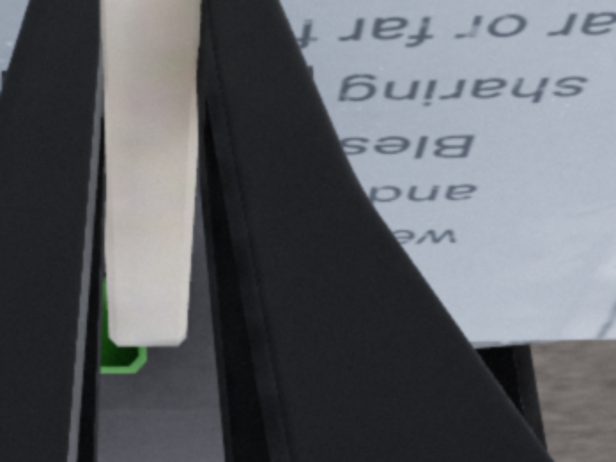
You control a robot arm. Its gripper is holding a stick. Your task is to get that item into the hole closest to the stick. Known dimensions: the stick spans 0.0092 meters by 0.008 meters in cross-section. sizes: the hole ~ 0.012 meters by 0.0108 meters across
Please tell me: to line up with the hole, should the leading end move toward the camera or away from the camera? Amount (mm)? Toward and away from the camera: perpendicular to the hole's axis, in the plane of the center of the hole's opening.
Away, 2.9 mm
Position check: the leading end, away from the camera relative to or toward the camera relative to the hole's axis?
Toward
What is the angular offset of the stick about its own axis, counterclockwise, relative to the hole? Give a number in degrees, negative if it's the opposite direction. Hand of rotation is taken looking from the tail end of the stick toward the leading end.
-1
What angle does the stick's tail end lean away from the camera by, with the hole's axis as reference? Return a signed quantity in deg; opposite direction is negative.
+1
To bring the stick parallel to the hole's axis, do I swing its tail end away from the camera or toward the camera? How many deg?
Toward, 1°
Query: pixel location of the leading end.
[147, 313]
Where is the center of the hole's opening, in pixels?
[91, 324]
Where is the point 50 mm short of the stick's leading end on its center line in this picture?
[148, 129]
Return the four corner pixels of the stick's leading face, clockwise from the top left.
[108, 281], [184, 281], [186, 345], [109, 346]
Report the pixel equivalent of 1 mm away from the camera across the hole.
7.7
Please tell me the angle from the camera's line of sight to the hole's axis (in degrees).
19°
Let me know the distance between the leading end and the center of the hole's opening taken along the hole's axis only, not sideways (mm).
12.3 mm
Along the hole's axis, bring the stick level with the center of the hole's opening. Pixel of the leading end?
[146, 346]
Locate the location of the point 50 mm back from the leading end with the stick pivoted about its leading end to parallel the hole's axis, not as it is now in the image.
[150, 133]
